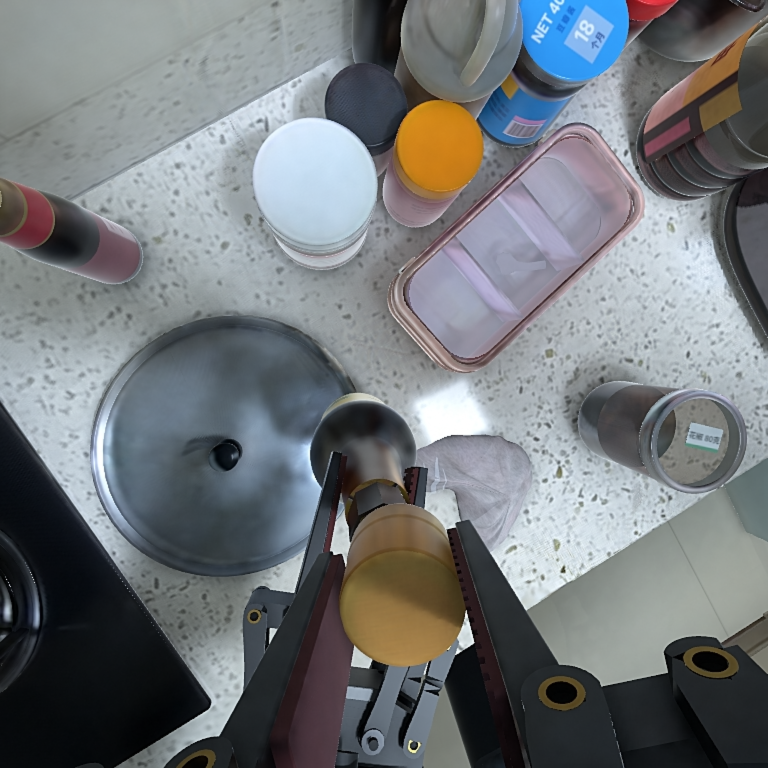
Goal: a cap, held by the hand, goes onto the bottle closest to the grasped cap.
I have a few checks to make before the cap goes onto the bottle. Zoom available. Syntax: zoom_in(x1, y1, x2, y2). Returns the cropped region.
zoom_in(260, 420, 540, 700)
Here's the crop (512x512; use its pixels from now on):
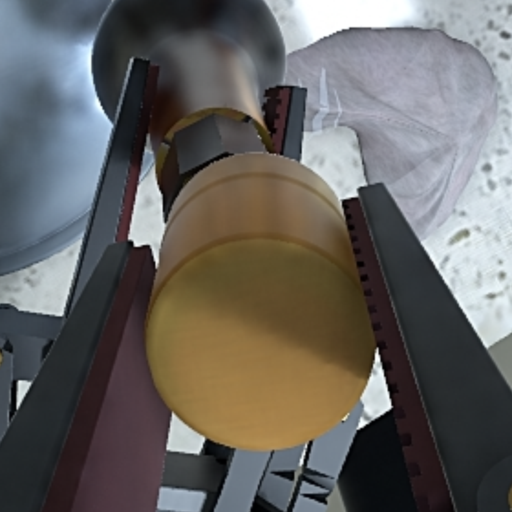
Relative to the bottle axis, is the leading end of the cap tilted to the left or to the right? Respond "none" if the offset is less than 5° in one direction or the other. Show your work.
Leading end at (257, 239)
30 mm back along its center line: (260, 339)
If it were straight, that would be at (285, 328)
The difference has a component of 27.9 px to the left
At about 6.91 px/mm, that's 27.9 / 6.91 = 4.0 mm
Its tail end leans asin(4.0 / 30) = 8° that way, so its leading end points to the right
Answer: Right
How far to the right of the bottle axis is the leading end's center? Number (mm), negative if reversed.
4.0
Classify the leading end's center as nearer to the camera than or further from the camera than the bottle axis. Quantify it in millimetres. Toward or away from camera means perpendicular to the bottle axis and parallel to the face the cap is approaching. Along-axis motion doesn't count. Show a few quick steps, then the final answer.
Leading end at (257, 239), bottle at (229, 214)
Gap along the axis ≈ 33.1 mm
Pushed straight on, it lands at (236, 173)
Its miss has a component of 37.1 px nearer to the camera
Scale that way ≈ 4.42 px/mm
Offset = 37.1 / 4.42 = 8.4 mm
Answer: Nearer, 8.4 mm
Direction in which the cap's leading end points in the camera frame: [0.02, -0.14, 0.99]
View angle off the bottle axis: 23°
